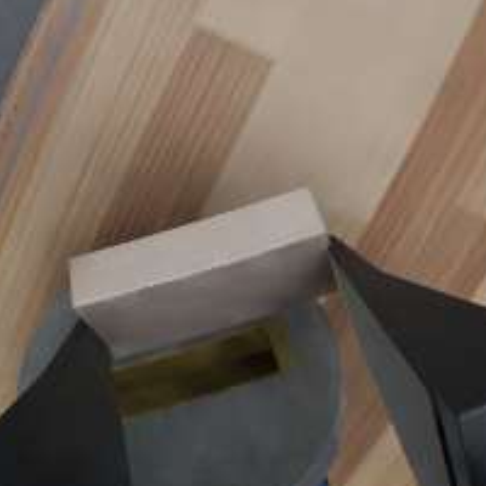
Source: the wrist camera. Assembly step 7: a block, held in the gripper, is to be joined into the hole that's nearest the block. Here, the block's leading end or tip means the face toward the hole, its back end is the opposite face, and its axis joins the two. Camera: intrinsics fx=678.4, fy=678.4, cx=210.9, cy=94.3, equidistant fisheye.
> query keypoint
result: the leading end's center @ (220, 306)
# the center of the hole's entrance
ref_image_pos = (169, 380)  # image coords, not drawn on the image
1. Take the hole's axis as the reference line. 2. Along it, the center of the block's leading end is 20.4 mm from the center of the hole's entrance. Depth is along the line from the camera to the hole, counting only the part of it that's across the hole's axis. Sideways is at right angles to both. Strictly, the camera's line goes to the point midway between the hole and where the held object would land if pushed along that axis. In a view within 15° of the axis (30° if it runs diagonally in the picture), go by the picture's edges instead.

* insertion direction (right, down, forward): [0.22, 0.67, 0.71]
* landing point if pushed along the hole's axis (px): (235, 336)
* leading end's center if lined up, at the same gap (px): (147, 354)
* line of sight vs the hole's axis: 25°
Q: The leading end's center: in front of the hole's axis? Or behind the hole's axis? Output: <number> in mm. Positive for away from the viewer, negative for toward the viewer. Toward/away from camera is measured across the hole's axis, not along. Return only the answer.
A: 0.2
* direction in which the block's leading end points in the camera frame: [0.23, 0.71, 0.67]
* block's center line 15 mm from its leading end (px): (206, 277)
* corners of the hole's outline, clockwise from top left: (67, 383), (265, 325), (280, 371), (74, 430)
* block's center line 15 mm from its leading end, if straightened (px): (207, 280)
